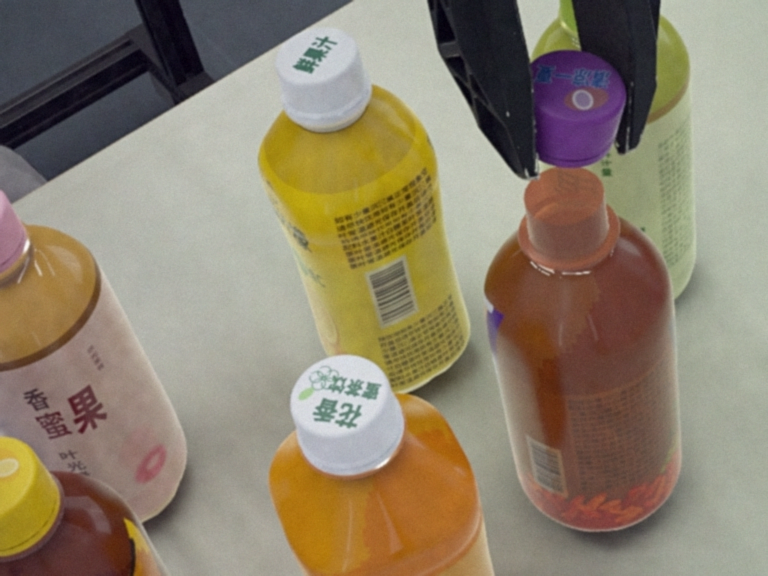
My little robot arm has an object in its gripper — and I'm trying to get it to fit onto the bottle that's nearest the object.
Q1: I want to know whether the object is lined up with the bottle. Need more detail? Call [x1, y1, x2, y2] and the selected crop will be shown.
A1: [490, 90, 720, 320]
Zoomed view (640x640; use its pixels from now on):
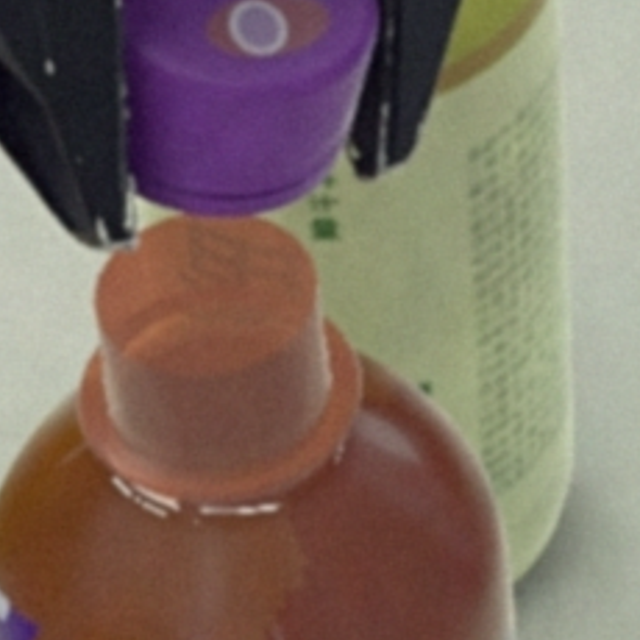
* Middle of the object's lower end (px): (201, 111)
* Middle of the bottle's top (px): (205, 291)
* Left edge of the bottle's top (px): (92, 305)
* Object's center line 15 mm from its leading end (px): (229, 7)
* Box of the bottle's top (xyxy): [94, 210, 317, 374]
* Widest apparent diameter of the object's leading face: 290 px
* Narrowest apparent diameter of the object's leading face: 207 px
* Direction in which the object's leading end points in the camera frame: [-0.09, 0.59, 0.80]
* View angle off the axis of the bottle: 43 degrees
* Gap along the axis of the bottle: 29.6 mm
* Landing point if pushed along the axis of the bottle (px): (225, 308)
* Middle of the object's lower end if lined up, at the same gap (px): (181, 94)
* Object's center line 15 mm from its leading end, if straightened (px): (188, 3)
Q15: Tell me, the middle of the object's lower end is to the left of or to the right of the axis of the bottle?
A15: Right
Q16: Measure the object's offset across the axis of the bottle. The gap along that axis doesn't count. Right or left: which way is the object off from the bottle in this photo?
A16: It's off to the right.
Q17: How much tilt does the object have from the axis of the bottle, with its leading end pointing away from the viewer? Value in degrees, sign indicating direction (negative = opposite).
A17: 3
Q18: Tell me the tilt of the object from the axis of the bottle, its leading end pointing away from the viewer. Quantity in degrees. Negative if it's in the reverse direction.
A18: 3
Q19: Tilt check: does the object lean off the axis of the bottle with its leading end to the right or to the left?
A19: Left
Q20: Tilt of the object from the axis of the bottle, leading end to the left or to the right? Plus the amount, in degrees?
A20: Left, 15 degrees
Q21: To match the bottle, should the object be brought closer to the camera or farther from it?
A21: Farther
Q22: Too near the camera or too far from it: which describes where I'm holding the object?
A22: Too near the camera.
